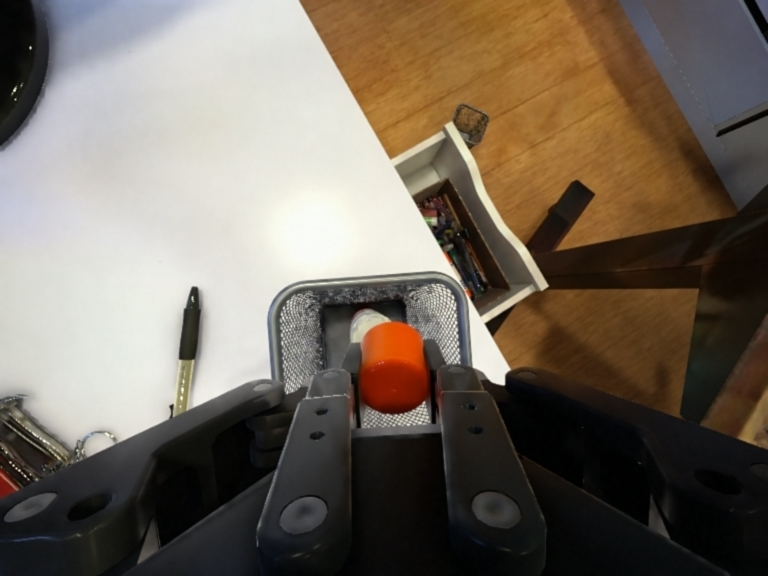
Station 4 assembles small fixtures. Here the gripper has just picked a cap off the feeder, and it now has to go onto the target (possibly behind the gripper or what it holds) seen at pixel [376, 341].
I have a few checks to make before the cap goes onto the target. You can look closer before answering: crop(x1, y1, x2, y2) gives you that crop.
crop(320, 250, 460, 390)
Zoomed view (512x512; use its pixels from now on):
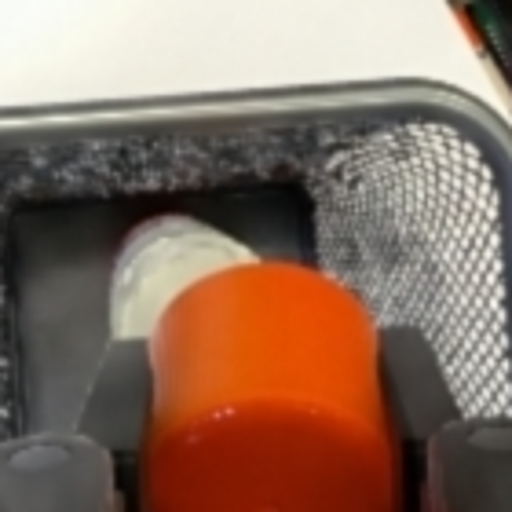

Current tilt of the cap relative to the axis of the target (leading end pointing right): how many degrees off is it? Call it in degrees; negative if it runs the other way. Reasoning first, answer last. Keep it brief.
Leading end at (263, 359)
20 mm back along its center line: (268, 479)
If it were straight, that would be at (288, 391)
The difference has a component of 17.1 px left
At about 9.85 px/mm, that's 17.1 / 9.85 = 1.7 mm
Its rear end leans asin(1.7 / 20) = 5° that way, so its leading end points right
Answer: 5

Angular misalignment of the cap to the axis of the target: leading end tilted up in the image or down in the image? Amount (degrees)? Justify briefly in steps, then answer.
Leading end at (263, 359)
20 mm back along its center line: (268, 479)
If it were straight, that would be at (288, 391)
The difference has a component of 92.9 px down in the image
At about 9.99 px/mm, that's 92.9 / 9.99 = 9.3 mm
Its rear end leans asin(9.3 / 20) = 28° that way, so its leading end points up in the image
Answer: 28 degrees up

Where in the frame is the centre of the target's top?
(204, 332)

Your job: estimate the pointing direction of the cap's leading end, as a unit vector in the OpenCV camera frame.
[0.00, -0.44, 0.90]

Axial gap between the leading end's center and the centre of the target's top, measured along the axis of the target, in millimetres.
Unclear when looking along the axis: probably 22 to 40 mm. A look from the side would help.

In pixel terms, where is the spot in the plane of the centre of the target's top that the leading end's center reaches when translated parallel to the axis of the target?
(236, 326)

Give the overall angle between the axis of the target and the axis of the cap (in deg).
28
